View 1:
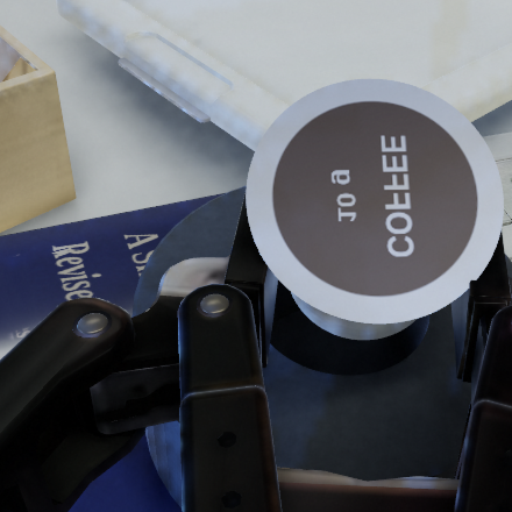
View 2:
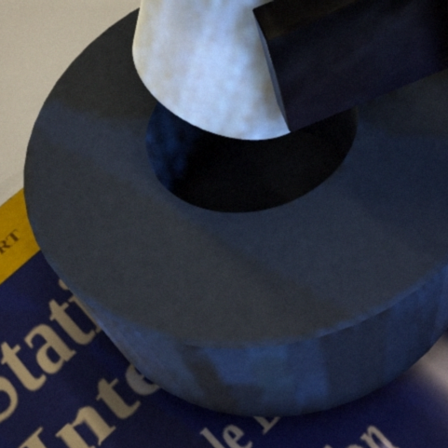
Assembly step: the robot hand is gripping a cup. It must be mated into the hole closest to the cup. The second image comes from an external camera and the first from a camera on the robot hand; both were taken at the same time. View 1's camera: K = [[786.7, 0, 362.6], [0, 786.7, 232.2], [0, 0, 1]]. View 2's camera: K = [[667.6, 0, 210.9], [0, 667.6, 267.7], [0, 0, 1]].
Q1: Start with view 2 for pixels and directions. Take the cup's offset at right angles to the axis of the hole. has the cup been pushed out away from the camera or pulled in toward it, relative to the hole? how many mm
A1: pushed out away from the camera, 3.5 mm
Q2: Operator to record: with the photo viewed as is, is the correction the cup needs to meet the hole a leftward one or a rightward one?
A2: Rightward
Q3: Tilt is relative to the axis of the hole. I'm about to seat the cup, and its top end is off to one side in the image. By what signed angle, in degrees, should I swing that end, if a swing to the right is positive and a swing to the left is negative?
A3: -29°
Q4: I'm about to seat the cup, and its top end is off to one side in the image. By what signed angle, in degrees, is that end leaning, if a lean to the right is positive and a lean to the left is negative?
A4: 29°
